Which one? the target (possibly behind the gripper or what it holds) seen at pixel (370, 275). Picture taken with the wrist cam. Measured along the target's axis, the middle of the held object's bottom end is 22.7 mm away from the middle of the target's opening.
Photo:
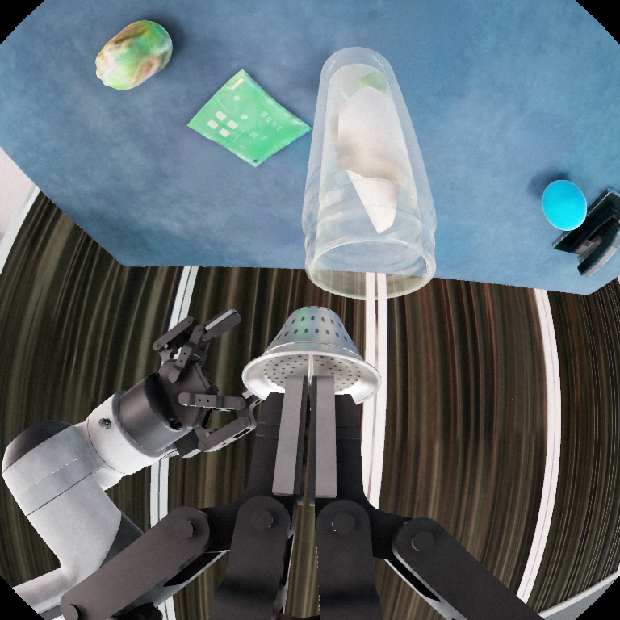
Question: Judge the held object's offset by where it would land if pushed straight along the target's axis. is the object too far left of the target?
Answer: yes
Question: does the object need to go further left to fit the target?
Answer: no
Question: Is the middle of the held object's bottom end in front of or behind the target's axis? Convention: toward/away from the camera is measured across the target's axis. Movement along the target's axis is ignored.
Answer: in front
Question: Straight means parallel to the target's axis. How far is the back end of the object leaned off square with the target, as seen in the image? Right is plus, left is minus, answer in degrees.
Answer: 3°
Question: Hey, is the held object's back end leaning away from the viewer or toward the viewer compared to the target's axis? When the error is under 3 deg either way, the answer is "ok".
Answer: toward
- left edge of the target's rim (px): (312, 273)
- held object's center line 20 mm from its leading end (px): (312, 368)
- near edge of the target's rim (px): (377, 242)
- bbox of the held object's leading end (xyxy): [287, 304, 341, 337]
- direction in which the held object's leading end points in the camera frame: [0.05, -0.77, 0.64]
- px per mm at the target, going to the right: 2.4
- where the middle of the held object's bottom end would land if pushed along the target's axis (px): (318, 270)
